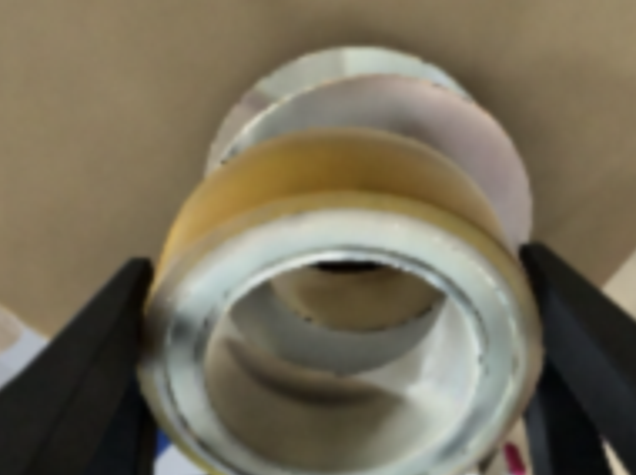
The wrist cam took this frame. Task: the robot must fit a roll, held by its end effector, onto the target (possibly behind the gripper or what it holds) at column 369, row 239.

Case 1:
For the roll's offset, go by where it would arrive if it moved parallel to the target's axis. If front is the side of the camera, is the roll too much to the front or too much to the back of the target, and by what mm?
Too much to the back, 2.6 mm.
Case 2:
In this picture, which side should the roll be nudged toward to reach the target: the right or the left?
It should be nudged toward the right.
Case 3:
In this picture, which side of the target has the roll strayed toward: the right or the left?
It has strayed toward the left.
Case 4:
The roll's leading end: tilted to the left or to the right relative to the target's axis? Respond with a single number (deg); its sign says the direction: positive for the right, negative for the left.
3
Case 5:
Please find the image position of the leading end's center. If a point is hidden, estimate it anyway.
(336, 286)
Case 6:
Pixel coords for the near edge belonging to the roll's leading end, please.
(296, 128)
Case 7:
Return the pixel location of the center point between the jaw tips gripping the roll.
(337, 285)
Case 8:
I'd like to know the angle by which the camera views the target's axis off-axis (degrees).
28
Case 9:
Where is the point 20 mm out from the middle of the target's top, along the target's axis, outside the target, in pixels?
(389, 306)
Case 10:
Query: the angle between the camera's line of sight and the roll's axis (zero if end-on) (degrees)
31
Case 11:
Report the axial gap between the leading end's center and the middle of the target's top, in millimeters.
7.4
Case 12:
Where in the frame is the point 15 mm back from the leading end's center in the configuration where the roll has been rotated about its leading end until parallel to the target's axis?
(346, 342)
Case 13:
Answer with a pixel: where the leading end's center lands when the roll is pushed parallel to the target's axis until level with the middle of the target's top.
(331, 263)
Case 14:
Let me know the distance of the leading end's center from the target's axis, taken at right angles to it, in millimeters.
7.1
